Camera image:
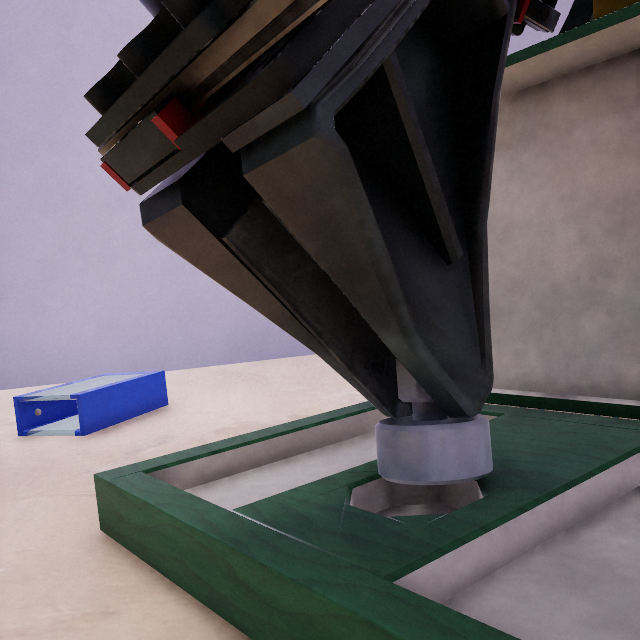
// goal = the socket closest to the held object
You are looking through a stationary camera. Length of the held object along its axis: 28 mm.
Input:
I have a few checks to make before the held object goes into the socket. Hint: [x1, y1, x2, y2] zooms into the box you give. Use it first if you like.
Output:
[220, 270, 530, 580]
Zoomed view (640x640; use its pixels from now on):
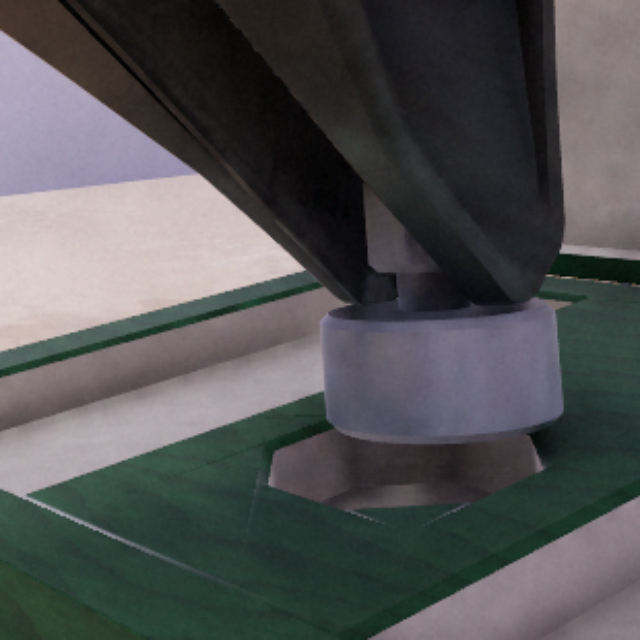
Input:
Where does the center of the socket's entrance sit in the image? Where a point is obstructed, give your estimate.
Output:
(401, 452)
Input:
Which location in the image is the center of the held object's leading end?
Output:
(444, 420)
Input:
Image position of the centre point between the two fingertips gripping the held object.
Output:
(501, 202)
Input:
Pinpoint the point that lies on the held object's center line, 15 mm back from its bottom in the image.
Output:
(433, 285)
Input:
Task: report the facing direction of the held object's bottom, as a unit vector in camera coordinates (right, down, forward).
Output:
[0.07, 1.00, -0.06]
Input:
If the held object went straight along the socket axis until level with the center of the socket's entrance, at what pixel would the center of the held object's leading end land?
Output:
(445, 440)
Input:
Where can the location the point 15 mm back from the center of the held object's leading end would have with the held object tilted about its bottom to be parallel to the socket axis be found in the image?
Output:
(431, 288)
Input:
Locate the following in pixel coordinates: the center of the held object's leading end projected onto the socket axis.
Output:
(399, 432)
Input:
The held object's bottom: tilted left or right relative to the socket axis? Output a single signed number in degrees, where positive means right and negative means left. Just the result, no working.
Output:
-1
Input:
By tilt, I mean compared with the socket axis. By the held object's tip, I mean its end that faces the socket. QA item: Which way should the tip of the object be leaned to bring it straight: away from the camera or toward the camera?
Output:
The tip should be leaned 7° away from the camera.
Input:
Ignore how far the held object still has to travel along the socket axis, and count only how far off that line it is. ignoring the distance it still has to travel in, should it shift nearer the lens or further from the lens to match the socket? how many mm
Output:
nearer the lens, 3.3 mm
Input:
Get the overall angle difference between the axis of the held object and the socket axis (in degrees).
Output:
7 degrees
